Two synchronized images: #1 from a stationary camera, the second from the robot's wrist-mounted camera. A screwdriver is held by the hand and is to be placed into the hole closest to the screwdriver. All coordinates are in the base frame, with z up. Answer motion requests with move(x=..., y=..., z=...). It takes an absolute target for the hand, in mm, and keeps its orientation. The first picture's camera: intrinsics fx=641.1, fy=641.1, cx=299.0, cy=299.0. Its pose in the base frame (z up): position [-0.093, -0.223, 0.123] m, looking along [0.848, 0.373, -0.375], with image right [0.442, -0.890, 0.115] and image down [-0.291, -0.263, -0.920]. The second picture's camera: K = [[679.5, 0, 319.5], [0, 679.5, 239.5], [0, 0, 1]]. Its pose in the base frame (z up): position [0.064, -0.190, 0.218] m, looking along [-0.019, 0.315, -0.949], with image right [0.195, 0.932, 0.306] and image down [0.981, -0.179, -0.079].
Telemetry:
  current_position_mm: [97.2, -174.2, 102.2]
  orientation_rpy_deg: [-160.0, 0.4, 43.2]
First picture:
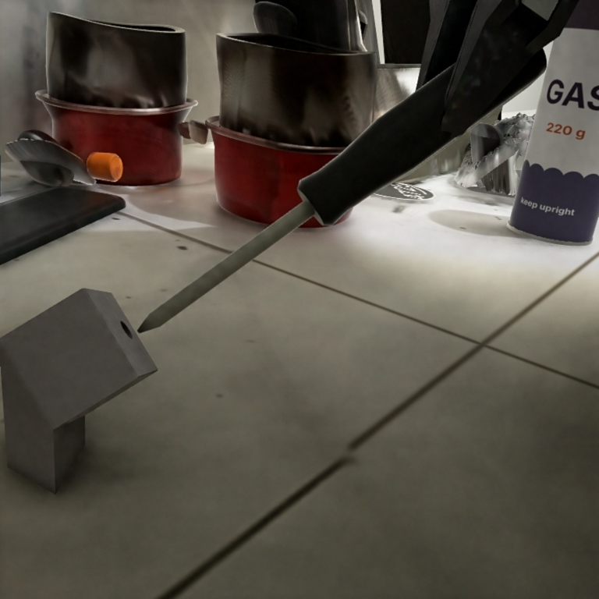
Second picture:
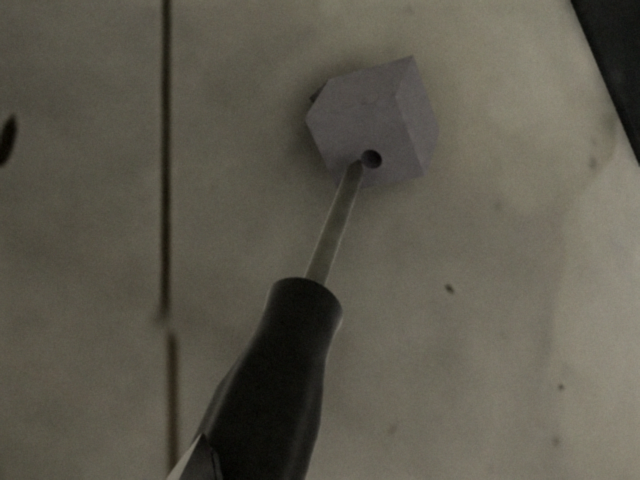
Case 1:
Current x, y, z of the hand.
[97.2, -174.2, 102.2]
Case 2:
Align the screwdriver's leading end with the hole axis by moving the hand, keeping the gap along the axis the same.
move(x=98.8, y=-171.8, z=103.2)
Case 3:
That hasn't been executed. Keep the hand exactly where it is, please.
move(x=97.2, y=-174.2, z=102.2)
